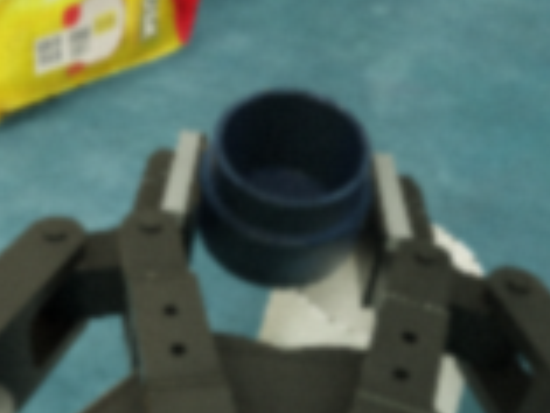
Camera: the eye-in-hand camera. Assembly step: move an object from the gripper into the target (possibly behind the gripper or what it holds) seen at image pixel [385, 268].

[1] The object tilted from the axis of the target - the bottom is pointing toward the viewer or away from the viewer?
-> Away
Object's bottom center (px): [276, 225]
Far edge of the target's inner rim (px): [392, 212]
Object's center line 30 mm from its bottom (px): [292, 146]
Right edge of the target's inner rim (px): [484, 291]
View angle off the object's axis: 37 degrees
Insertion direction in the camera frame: [-0.09, 0.77, 0.64]
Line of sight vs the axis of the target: 50 degrees
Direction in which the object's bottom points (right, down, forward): [-0.07, 0.58, 0.81]
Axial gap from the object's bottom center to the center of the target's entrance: 8.8 mm
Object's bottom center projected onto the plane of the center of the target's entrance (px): [272, 250]
